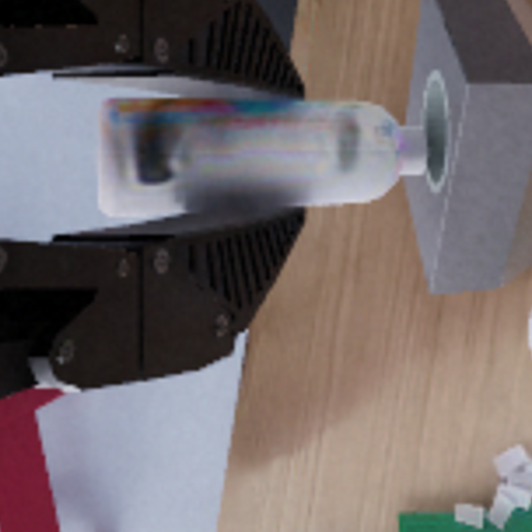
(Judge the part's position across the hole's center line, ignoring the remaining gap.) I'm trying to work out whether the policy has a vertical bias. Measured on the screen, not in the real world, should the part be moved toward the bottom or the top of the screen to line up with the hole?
Top
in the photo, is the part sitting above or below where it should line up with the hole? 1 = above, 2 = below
2
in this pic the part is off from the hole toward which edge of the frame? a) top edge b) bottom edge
b
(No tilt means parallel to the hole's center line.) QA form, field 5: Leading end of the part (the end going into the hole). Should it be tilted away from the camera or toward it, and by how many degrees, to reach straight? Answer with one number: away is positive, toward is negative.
-11°
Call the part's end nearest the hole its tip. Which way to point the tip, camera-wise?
Toward the camera.
